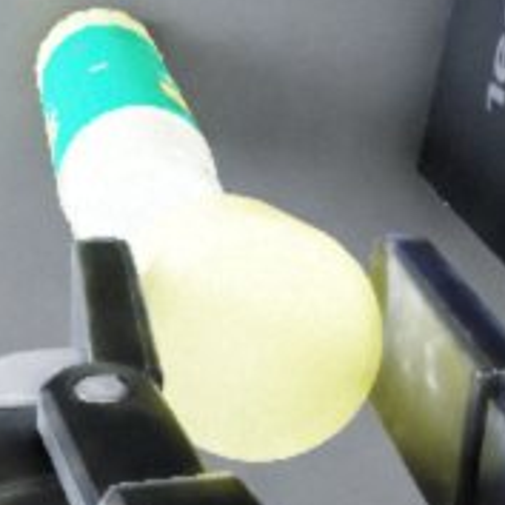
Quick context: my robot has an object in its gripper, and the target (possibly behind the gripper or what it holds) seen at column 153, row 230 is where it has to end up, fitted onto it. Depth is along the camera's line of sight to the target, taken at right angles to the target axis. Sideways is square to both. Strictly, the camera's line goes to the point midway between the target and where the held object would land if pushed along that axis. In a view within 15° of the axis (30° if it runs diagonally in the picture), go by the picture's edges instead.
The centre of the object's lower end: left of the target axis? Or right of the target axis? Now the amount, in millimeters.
5.7 mm right
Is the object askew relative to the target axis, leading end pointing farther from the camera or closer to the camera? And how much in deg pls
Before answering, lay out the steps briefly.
Leading end at x=220, y=302
20 mm back along its center line: x=247, y=328
If it were straight, that would be at x=247, y=366
The difference has a component of 33.2 px closer to the camera
At about 6.89 px/mm, that's 33.2 / 6.89 = 4.8 mm
Its back end leans asin(4.8 / 20) = 14° that way, so its leading end points farther from the camera
=> 14 degrees farther
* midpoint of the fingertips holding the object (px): x=244, y=304
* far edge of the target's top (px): x=177, y=292
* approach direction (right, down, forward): [-0.03, -0.36, 0.93]
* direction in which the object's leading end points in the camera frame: [-0.02, -0.11, 0.99]
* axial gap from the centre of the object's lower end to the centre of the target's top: 39.1 mm
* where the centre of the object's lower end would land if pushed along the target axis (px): x=180, y=206
